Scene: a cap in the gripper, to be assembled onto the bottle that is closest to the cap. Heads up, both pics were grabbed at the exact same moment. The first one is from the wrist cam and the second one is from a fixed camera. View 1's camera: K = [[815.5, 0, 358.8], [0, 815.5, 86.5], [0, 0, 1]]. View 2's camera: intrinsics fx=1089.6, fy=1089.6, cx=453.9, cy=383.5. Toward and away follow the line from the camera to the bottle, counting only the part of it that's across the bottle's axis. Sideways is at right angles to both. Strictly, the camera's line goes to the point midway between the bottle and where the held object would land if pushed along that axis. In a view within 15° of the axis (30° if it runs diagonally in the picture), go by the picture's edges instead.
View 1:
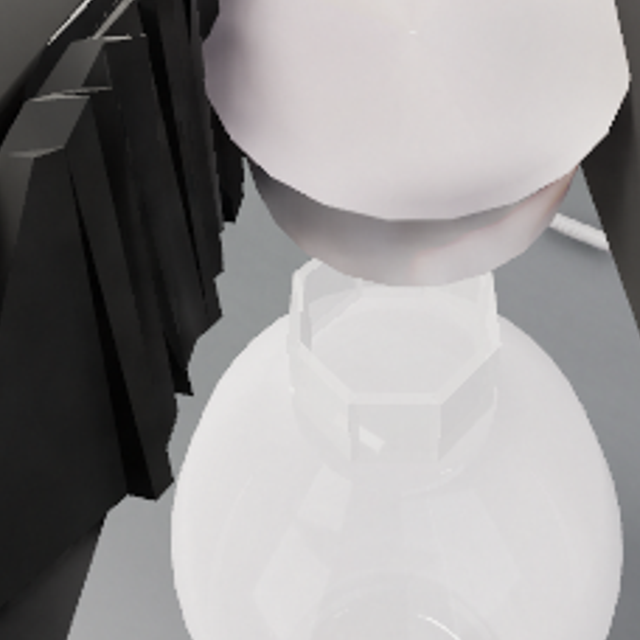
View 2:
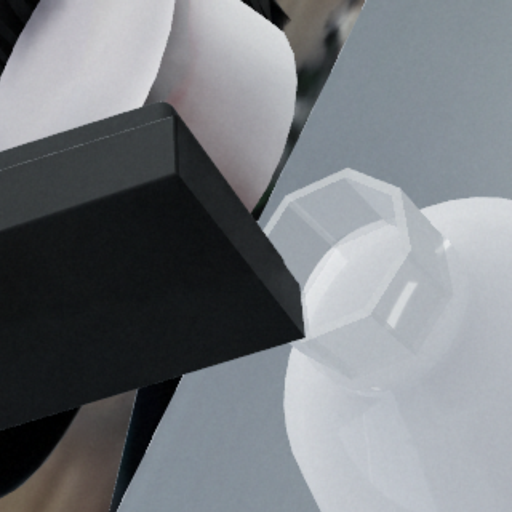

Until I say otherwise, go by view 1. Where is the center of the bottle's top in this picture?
(393, 307)
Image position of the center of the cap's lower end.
(410, 132)
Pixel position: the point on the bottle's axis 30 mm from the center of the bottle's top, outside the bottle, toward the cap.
(392, 121)
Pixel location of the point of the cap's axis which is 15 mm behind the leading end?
(412, 36)
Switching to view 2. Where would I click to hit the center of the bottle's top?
(325, 252)
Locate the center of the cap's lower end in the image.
(201, 145)
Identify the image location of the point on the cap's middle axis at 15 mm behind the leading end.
(83, 82)
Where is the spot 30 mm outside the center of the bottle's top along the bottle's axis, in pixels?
(188, 126)
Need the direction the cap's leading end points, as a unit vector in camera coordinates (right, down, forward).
[0.64, 0.28, 0.72]
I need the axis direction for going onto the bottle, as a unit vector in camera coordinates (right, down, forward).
[0.42, 0.37, 0.83]
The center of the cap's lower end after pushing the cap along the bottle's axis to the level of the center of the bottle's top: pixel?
(329, 262)
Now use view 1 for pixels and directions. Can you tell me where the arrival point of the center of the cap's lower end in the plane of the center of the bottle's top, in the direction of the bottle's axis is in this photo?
(408, 305)
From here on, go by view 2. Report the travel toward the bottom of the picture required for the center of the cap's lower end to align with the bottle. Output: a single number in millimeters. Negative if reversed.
-0.7
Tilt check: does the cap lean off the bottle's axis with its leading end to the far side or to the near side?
near side
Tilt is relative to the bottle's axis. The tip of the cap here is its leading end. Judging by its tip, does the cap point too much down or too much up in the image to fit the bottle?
up
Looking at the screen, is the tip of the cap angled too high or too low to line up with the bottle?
Too high
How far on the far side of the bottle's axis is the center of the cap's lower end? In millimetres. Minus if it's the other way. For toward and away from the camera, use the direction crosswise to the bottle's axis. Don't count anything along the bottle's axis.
-1.7
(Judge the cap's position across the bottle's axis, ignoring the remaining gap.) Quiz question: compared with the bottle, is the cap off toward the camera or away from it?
Toward it
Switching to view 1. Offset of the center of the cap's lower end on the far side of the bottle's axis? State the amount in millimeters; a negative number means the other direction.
0.4
